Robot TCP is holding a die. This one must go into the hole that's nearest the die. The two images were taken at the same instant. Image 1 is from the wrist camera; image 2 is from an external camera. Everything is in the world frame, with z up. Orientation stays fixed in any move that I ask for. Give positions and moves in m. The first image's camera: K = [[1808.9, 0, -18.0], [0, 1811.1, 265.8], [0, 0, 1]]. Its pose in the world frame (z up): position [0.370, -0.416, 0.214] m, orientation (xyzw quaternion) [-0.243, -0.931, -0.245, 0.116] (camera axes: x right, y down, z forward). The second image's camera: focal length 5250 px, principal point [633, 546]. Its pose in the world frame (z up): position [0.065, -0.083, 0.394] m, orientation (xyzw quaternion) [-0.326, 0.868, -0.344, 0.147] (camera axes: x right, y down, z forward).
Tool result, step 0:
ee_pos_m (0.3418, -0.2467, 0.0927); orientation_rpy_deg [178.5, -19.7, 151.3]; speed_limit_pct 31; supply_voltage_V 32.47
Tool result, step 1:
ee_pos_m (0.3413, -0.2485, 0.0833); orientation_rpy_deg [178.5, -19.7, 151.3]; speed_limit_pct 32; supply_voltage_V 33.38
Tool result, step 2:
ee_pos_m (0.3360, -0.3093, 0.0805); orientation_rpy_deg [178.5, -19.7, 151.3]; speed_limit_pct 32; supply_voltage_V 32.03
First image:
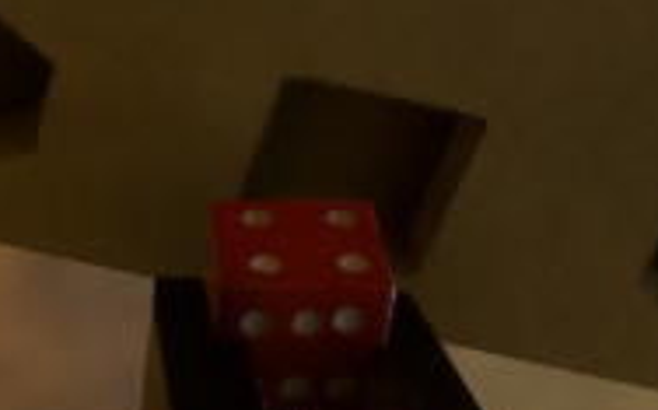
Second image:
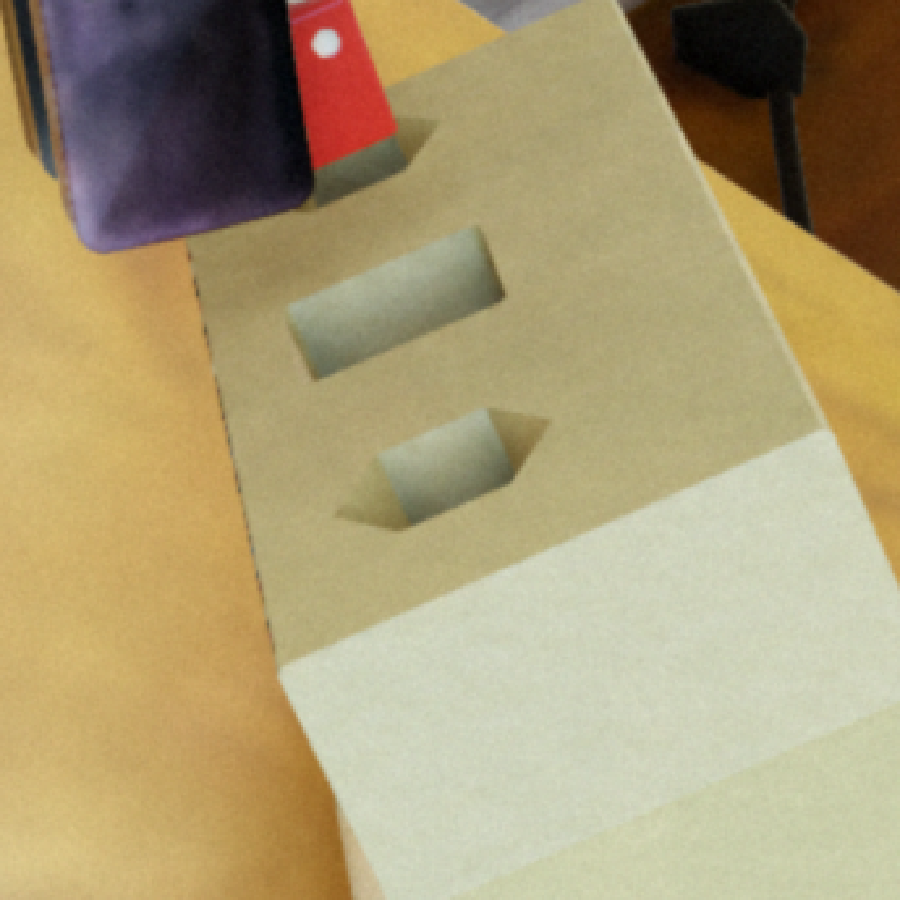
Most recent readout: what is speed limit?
32%

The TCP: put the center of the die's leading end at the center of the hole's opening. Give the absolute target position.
(0.3230, -0.3062, 0.0704)

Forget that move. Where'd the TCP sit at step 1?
(0.3413, -0.2485, 0.0833)
